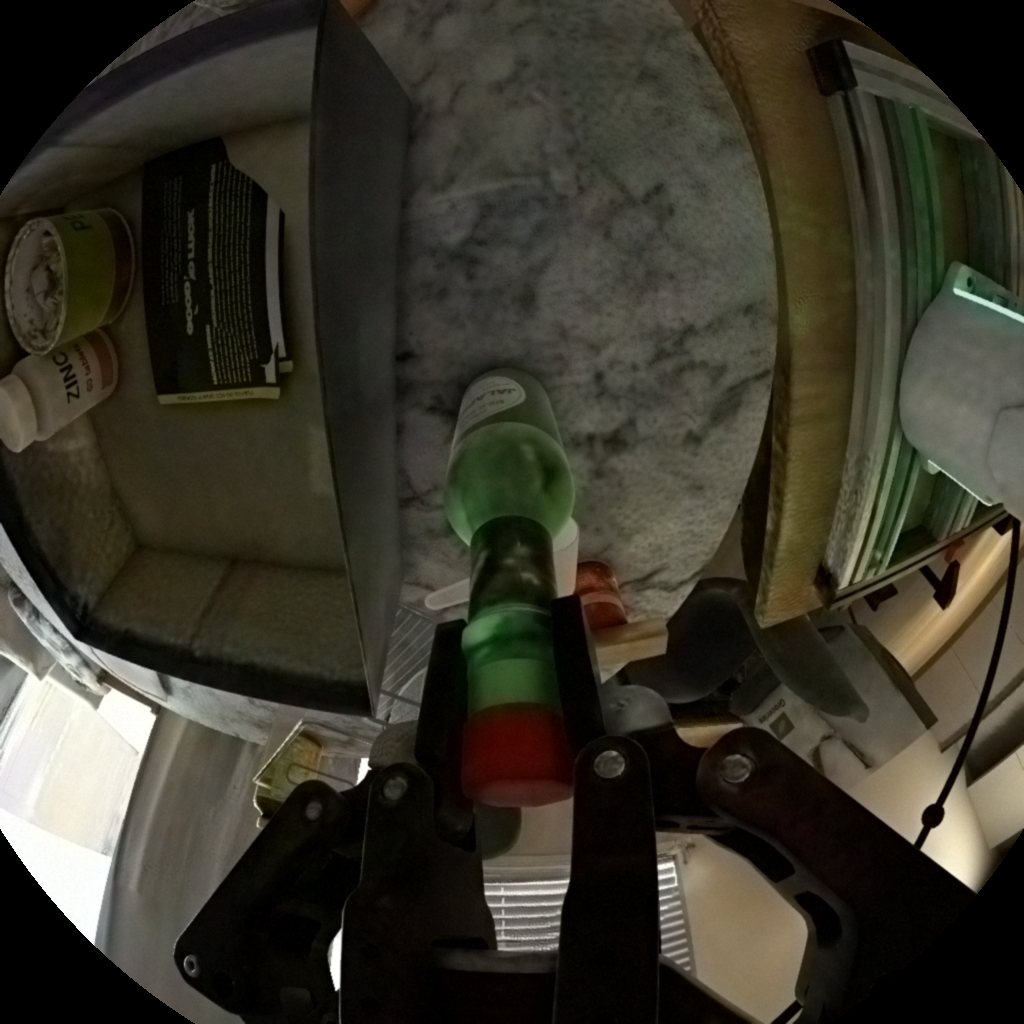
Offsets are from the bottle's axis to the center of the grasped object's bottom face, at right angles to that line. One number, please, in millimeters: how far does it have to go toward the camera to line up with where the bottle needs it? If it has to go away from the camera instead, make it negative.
-1.8 mm
